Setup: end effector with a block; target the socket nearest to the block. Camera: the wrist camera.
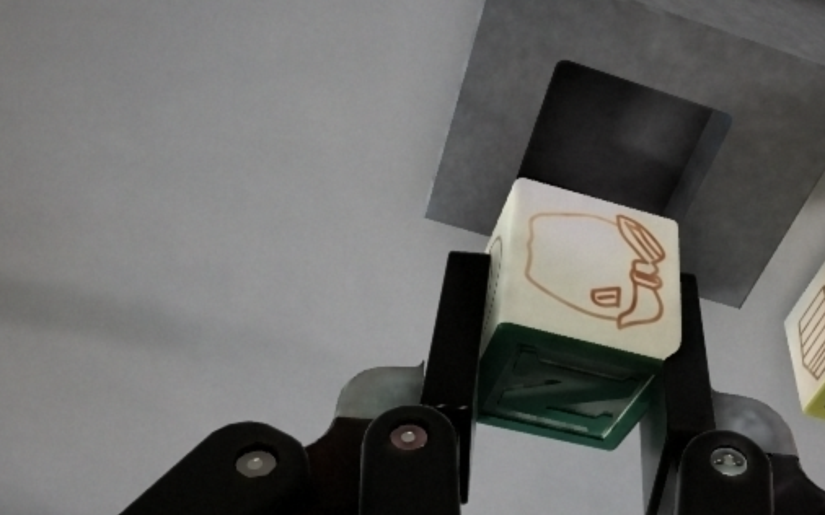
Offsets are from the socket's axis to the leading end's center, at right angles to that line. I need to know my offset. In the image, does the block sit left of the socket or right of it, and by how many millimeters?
Left of it, 7.2 mm

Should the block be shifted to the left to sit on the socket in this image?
No

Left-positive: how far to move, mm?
-7.2 mm

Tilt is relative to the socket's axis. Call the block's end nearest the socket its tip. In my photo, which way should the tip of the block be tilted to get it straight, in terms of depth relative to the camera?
Away from the camera

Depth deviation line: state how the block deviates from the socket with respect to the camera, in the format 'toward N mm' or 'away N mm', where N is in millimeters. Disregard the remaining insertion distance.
away 13.4 mm

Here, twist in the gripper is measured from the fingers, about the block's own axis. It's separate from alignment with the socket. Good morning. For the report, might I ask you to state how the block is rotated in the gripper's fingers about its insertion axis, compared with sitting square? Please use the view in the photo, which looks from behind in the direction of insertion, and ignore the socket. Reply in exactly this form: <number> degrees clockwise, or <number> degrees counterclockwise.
14 degrees clockwise

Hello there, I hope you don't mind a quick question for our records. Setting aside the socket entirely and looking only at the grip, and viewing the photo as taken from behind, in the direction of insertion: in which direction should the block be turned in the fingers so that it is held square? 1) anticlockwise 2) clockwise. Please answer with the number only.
1
